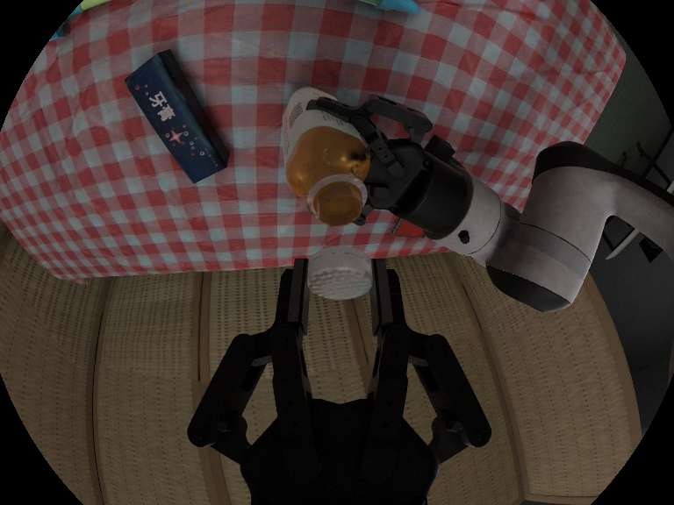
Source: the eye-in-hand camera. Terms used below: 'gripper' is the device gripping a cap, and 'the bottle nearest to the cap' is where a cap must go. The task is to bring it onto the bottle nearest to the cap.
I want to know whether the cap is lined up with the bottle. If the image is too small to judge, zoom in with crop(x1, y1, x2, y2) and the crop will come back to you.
crop(250, 130, 410, 290)
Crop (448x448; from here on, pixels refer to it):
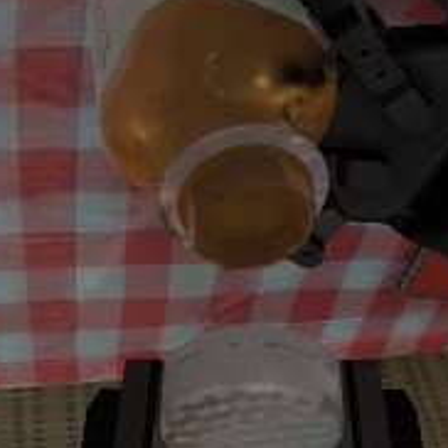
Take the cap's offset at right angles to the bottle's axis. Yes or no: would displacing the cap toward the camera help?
Yes
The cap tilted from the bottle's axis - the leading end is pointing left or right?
Right
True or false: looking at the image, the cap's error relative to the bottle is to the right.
False
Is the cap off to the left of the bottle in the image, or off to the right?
It's off to the left.
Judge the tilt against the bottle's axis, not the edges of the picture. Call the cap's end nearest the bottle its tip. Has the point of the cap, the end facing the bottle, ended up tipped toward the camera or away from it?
Away from it
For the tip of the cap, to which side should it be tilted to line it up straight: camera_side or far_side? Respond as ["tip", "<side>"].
["tip", "camera_side"]
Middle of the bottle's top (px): (254, 228)
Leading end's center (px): (251, 378)
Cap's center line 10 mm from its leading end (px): (251, 422)
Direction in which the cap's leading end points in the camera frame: [0.00, -0.80, 0.59]
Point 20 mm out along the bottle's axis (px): (273, 293)
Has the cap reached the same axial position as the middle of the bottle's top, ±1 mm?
No
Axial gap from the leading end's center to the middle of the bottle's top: 37.9 mm
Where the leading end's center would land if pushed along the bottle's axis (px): (219, 244)
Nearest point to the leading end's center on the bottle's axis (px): (292, 362)
